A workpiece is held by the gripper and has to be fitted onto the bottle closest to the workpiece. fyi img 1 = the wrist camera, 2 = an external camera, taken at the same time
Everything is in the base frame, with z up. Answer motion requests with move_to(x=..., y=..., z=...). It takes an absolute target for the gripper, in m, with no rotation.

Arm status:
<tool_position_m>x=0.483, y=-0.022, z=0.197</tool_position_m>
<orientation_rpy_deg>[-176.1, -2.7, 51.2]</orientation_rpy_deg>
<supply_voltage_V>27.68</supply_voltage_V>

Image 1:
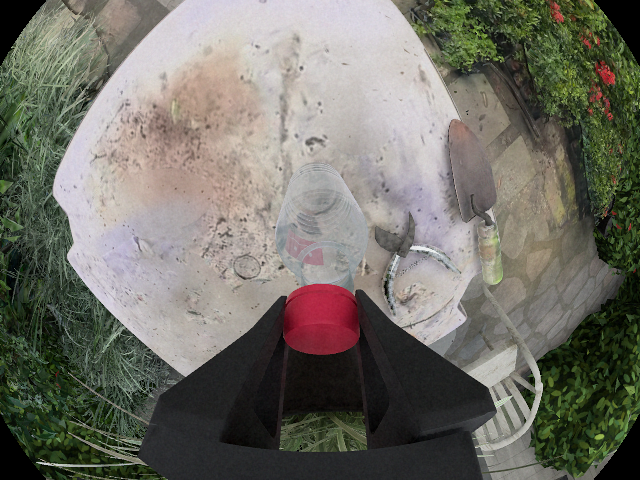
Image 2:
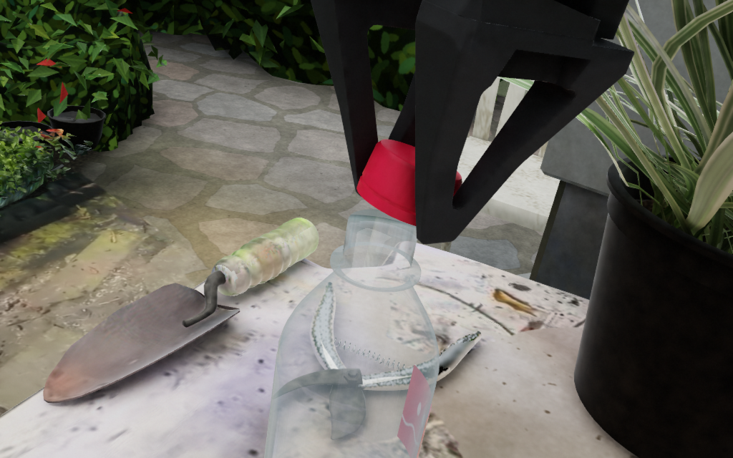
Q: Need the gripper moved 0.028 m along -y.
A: move_to(x=0.483, y=-0.050, z=0.197)

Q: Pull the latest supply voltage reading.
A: 27.68 V

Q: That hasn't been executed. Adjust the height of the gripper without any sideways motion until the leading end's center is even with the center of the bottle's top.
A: move_to(x=0.483, y=-0.022, z=0.188)
